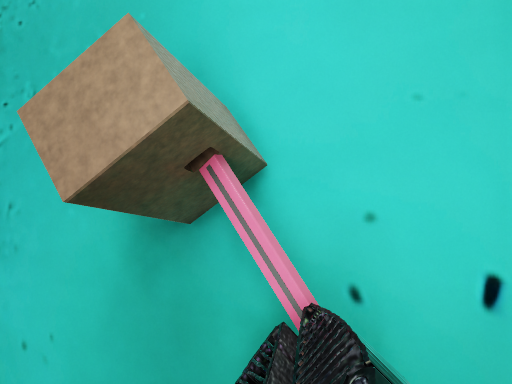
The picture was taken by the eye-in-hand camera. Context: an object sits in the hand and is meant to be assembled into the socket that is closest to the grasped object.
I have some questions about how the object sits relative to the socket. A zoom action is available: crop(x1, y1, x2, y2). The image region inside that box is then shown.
crop(150, 130, 250, 230)
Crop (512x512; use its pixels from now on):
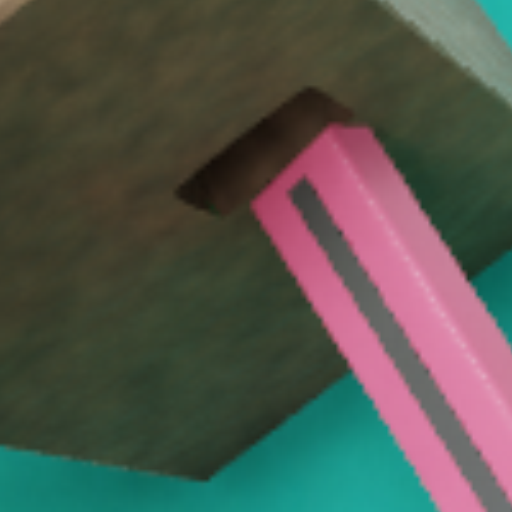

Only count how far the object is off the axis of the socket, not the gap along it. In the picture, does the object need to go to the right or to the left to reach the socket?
It needs to go to the left.

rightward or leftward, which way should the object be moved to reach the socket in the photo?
leftward

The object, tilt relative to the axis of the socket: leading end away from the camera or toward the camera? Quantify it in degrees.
toward, 1 degree

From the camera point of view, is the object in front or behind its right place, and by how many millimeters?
Behind, 4.8 mm

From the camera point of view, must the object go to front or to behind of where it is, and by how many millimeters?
To front, 4.8 mm
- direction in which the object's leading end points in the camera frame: [-0.53, -0.80, 0.28]
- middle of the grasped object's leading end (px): (307, 165)
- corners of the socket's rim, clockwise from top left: (166, 194), (308, 82), (356, 113), (222, 219)
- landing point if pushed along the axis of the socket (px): (301, 157)

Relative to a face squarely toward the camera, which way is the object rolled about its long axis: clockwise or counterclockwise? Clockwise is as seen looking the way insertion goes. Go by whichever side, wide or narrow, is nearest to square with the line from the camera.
counterclockwise

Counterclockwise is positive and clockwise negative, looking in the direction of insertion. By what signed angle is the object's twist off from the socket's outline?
+17°
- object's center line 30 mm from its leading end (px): (495, 464)

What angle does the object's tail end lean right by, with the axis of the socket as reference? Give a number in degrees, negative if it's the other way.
-1
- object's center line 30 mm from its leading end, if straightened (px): (501, 459)
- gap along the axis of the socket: 0.9 mm
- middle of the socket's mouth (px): (263, 153)
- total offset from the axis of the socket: 5.3 mm
